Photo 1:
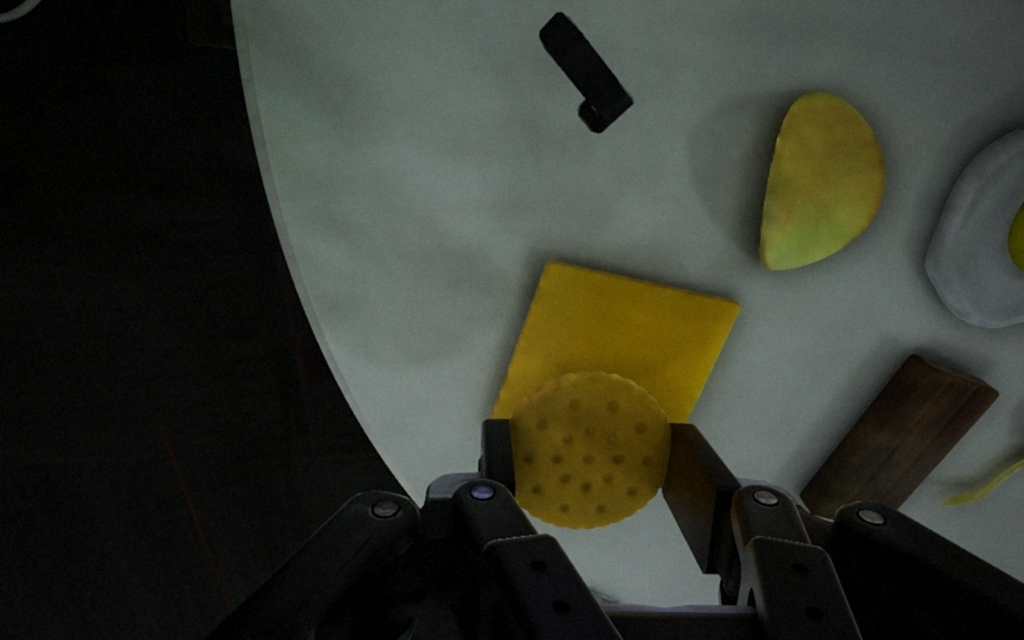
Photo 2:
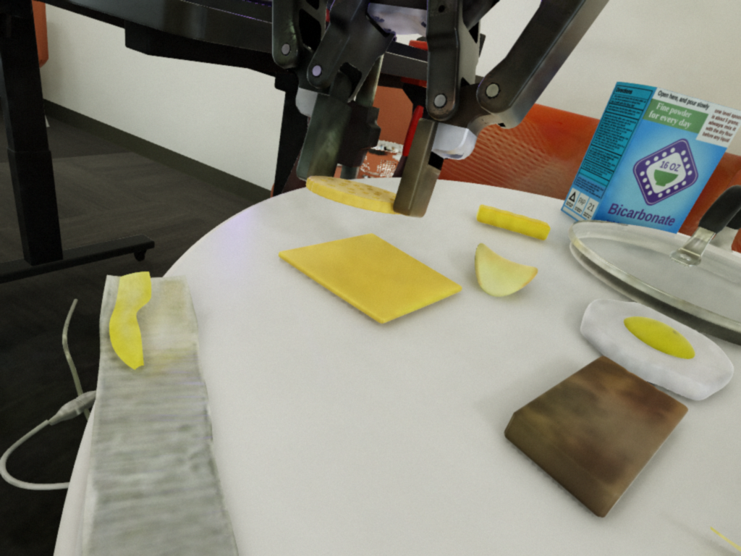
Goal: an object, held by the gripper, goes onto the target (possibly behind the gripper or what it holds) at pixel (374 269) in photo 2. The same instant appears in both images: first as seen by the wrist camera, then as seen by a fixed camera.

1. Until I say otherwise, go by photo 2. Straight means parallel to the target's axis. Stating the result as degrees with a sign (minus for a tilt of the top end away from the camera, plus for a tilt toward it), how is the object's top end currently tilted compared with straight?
-8.3°
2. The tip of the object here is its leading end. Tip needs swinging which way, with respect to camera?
Away from the camera.
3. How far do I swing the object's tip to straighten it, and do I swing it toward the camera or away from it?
8.3°, away from the camera
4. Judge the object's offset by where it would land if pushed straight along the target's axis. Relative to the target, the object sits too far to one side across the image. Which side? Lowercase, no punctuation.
left
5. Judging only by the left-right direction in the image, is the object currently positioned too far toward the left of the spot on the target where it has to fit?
Yes
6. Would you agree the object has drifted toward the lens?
No
